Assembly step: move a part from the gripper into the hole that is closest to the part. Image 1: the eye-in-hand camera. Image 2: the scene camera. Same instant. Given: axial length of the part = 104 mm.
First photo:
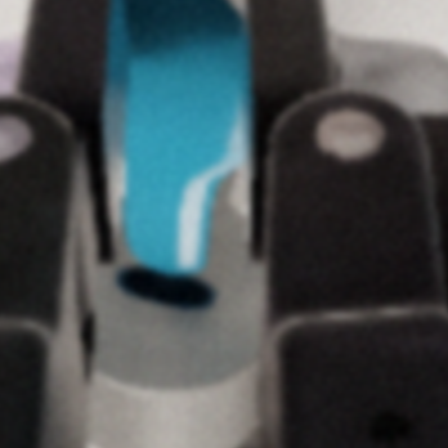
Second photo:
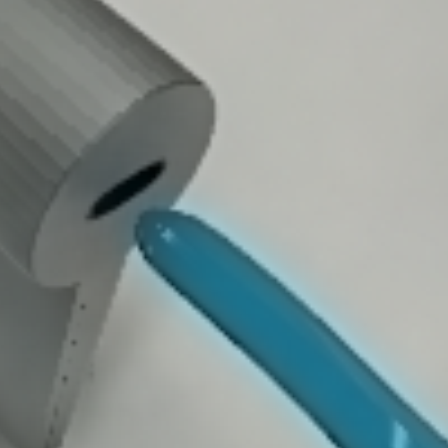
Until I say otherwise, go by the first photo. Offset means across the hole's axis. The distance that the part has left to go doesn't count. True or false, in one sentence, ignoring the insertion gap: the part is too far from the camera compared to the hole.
True, it is too far from the camera.
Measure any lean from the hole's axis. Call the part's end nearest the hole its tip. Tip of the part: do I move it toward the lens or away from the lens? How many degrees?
Toward the lens, 7°
